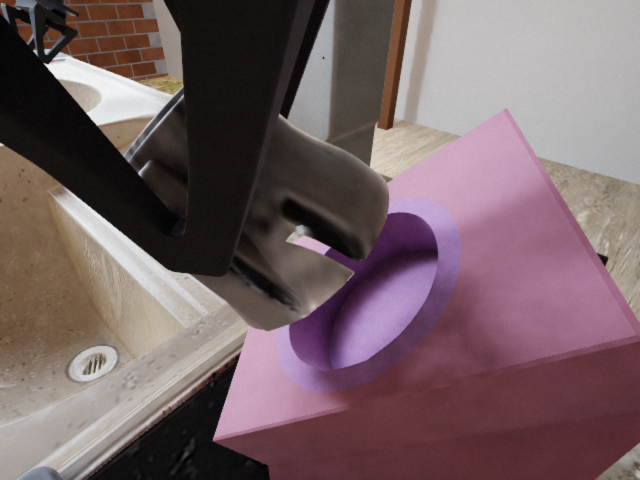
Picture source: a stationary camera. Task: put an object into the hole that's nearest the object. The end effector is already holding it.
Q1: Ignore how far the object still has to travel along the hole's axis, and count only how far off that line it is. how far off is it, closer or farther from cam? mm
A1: closer, 4.4 mm
